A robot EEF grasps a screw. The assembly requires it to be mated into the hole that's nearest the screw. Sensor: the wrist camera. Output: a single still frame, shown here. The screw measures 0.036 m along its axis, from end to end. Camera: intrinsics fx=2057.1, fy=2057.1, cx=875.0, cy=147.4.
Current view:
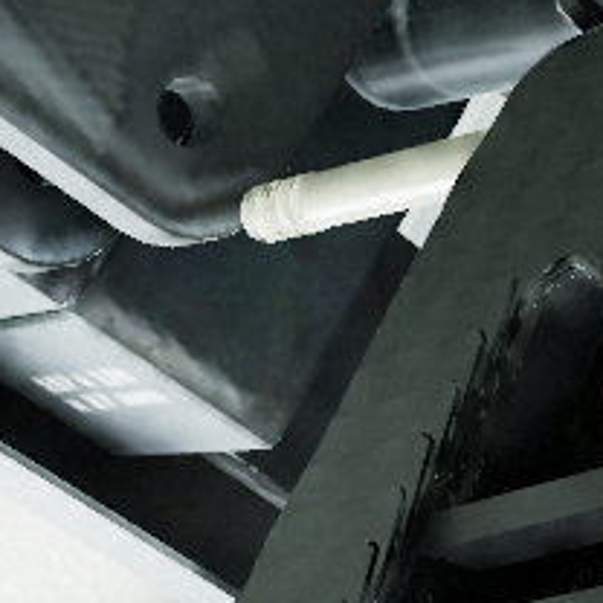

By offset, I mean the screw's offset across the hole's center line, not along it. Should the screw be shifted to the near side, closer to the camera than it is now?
Yes
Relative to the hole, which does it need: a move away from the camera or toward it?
toward
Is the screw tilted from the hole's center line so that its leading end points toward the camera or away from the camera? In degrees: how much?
Toward, 1.0°
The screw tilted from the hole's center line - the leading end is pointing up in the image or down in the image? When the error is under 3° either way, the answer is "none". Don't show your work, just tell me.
none
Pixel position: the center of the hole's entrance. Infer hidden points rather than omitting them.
(191, 112)
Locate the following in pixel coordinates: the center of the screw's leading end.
(262, 214)
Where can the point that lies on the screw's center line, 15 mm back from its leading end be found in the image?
(400, 180)
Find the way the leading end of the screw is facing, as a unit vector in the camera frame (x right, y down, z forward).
[-0.71, 0.15, 0.69]
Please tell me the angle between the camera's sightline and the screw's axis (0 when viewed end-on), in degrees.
29.9°
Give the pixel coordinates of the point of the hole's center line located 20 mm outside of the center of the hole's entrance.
(368, 56)
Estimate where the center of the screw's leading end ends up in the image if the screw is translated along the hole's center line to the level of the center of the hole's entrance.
(250, 217)
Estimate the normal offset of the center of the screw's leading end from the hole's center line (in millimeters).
7.2 mm
